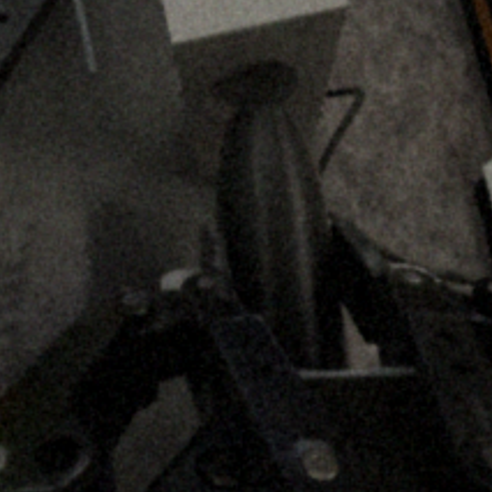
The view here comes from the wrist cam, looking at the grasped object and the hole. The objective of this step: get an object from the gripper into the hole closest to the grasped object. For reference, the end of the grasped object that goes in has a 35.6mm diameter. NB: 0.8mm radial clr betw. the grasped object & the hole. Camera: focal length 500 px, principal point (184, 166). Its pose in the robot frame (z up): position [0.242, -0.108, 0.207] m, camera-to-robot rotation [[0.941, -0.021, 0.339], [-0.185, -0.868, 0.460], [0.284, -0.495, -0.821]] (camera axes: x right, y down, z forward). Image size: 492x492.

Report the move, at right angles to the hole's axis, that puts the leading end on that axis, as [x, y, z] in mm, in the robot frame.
[0.0, 0.0, 0.0]
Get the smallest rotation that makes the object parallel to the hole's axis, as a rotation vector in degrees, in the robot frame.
[-9, 0, 6]
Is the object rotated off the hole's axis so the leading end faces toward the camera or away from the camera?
Toward
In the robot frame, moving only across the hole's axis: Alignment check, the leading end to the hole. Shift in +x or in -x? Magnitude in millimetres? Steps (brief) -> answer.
Move right ≈ 0.0 mm, along [0.83, 0.00, 0.55]
Move away from the camera ≈ 0.0 mm, along [0.55, 0.00, -0.83]
x: 0.0 × 0.83 + 0.0 × 0.55 = 0.0 mm
=> 0.0 mm
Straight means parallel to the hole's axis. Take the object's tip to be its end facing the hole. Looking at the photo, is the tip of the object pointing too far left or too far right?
It's pointing too far right.
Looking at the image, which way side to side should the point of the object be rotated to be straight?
Left
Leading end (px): (260, 117)
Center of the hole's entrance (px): (252, 92)
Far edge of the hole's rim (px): (259, 115)
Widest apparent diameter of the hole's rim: 97 px
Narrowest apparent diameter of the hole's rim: 53 px
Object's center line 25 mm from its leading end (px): (266, 179)
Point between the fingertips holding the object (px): (272, 249)
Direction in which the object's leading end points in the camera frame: [-0.04, -0.93, 0.36]
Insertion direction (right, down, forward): [-0.19, -0.87, 0.46]
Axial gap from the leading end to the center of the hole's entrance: 11.8 mm
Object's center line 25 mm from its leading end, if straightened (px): (278, 175)
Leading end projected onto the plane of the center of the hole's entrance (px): (252, 92)
